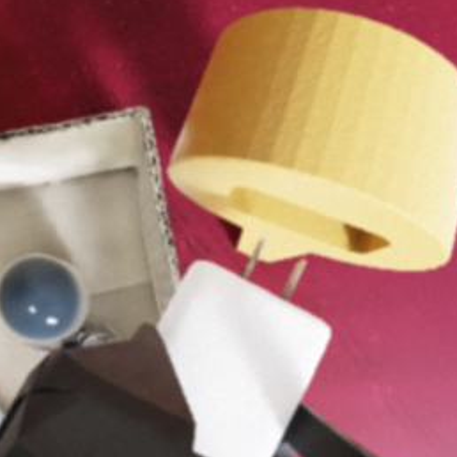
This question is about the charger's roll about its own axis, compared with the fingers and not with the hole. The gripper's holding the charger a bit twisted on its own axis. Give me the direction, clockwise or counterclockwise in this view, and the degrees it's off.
Counterclockwise, 12°
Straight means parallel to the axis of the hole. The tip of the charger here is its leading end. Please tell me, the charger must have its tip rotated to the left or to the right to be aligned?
To the left.
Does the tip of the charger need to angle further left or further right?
Further left
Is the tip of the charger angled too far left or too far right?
Too far right
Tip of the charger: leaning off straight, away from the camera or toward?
Away
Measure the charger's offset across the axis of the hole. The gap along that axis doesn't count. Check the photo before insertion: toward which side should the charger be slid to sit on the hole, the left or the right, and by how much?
The right, 3.7 mm
